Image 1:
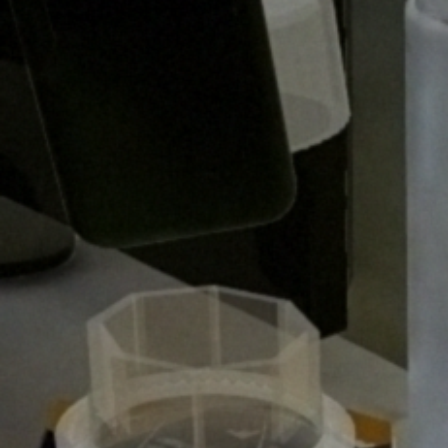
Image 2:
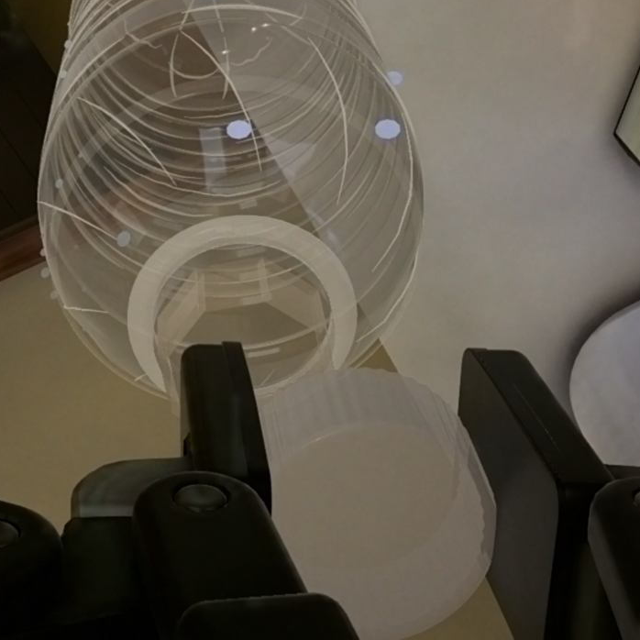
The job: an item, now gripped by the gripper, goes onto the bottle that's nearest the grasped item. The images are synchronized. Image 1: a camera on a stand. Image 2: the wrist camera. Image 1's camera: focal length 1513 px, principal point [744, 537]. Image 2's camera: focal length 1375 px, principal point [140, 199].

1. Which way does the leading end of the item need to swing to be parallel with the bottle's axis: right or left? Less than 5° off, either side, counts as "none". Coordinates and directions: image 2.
none
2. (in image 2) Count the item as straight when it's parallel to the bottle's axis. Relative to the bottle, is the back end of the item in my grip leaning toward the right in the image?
Yes
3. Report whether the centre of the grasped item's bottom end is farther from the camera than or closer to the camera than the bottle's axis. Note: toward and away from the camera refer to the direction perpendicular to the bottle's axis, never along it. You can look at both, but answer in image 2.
Farther
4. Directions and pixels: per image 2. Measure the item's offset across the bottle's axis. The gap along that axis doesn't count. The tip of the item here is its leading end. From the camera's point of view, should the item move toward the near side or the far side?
Toward the near side.
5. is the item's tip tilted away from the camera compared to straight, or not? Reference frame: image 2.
yes
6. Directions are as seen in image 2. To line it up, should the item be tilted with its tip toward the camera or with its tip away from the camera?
Tilt it 7° with its tip toward the camera.
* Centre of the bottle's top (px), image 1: [205, 327]
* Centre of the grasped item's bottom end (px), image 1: [214, 123]
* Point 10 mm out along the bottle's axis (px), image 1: [201, 239]
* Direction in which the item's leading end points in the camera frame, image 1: [-0.01, 0.84, 0.54]
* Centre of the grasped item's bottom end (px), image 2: [352, 477]
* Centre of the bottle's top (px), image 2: [247, 370]
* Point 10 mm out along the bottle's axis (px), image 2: [251, 414]
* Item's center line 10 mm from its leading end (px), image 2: [365, 521]
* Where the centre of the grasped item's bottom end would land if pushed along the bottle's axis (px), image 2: [334, 389]
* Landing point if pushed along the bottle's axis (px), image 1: [220, 285]
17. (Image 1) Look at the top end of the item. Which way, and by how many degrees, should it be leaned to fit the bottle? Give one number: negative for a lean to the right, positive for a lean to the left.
-8°
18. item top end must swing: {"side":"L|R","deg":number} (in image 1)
{"side":"R","deg":8}
